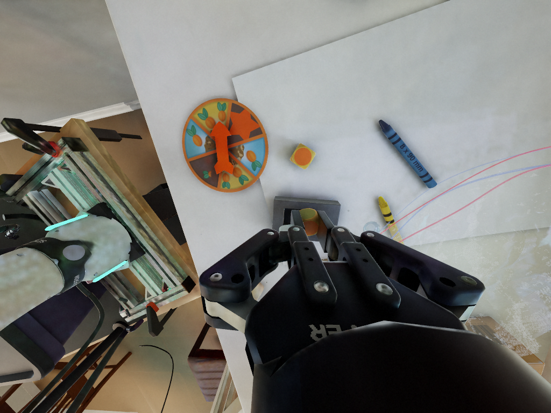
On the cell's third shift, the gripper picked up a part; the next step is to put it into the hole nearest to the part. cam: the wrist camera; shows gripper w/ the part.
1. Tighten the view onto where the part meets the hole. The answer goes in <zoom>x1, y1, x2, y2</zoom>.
<zoom>260, 170, 360, 270</zoom>
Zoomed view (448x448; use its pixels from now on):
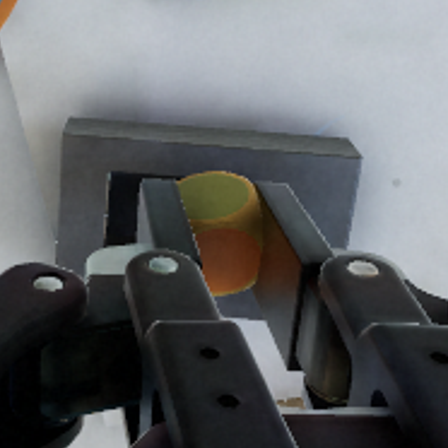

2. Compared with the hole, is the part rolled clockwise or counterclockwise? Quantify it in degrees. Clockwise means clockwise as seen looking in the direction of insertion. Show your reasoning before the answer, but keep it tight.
Across its leading end, its midline runs from x=163, y=214 to x=250, y=200
Matched to the hole, that would run from x=163, y=205 to x=249, y=208
So it's rolled about 13° counterclockwise
=> counterclockwise, 13°

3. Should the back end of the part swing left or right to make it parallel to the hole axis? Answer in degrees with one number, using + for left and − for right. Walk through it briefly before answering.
Leading end at x=206, y=207
10 mm back along its center line: x=213, y=234
If it were straight, that would be at x=209, y=223
The difference has a component of 4.4 px right
At about 4.83 px/mm, that's 4.4 / 4.83 = 0.9 mm
Its back end leans asin(0.9 / 10) = 5° that way, so its leading end points left
=> +5

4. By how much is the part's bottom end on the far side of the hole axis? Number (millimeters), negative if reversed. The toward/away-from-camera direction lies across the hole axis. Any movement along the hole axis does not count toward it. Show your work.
Leading end at x=206, y=207, hole at x=148, y=215
Gap along the axis ≈ 13.5 mm
Pushed straight in, it lands at x=203, y=187
Its miss has a component of 26.5 px towards the camera
Scale that way ≈ 3.93 px/mm
Offset = 26.5 / 3.93 = 6.7 mm
=> -6.7

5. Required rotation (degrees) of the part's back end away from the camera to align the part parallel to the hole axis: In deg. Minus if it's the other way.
-14

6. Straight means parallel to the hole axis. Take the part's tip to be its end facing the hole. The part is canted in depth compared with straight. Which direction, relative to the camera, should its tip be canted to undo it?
Away from the camera

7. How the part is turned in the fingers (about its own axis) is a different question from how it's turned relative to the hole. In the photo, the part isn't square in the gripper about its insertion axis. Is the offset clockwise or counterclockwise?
Counterclockwise

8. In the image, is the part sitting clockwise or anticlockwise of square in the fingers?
anticlockwise
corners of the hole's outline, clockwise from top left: x=108, y=170, x=197, y=178, x=188, y=259, x=102, y=251
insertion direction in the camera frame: [0.11, -0.30, 0.95]
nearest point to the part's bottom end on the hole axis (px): x=147, y=237
